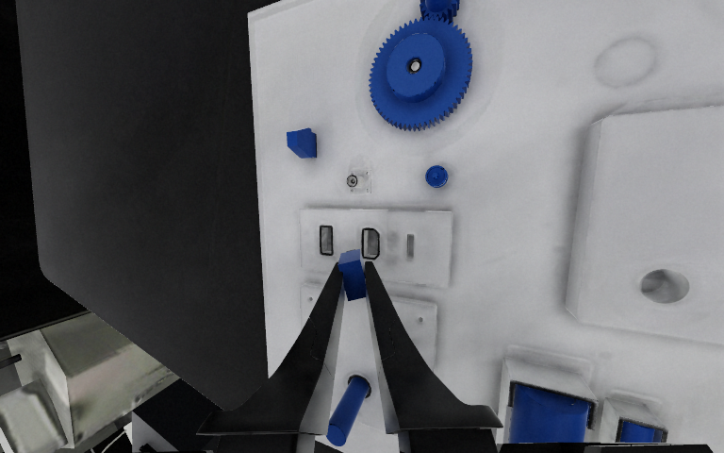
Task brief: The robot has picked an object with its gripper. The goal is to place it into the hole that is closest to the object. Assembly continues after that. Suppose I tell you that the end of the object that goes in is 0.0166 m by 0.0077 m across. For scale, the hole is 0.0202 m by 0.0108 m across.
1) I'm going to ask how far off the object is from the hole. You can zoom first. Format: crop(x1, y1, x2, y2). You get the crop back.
crop(310, 190, 410, 290)
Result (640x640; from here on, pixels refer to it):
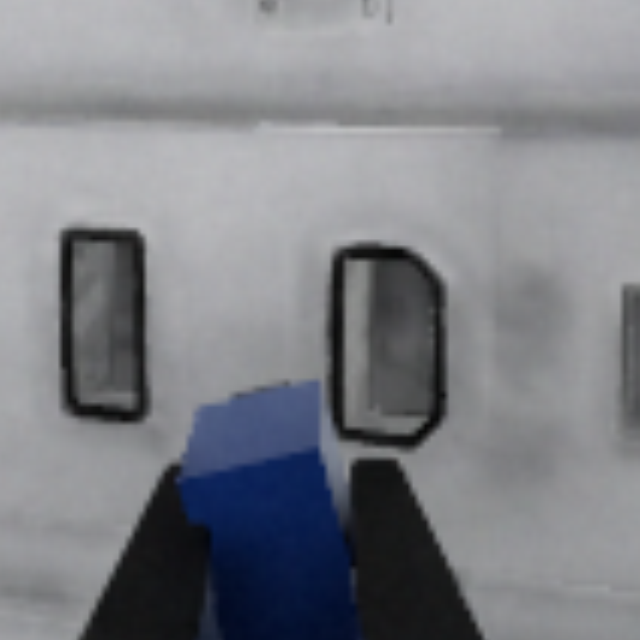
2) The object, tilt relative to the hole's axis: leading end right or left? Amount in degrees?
Left, 21°
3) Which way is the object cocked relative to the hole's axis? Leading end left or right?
Left
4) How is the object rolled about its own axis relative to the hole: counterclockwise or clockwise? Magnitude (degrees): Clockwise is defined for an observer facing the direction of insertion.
Counterclockwise, 13°
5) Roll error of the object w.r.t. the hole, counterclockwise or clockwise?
Counterclockwise
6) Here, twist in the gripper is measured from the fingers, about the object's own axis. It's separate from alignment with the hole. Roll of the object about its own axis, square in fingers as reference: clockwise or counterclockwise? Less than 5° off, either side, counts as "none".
Counterclockwise
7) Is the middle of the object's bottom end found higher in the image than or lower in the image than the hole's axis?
Lower
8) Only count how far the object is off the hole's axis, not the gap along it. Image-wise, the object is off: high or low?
Low
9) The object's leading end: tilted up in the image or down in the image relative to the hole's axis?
Up
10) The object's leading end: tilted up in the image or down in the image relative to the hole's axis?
Up
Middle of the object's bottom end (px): (288, 463)
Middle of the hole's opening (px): (385, 347)
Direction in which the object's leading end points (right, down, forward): [0.00, -0.21, 0.98]
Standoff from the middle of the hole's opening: 26.5 mm
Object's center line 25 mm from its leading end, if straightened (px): (170, 543)
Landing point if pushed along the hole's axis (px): (379, 402)
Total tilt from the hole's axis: 22°
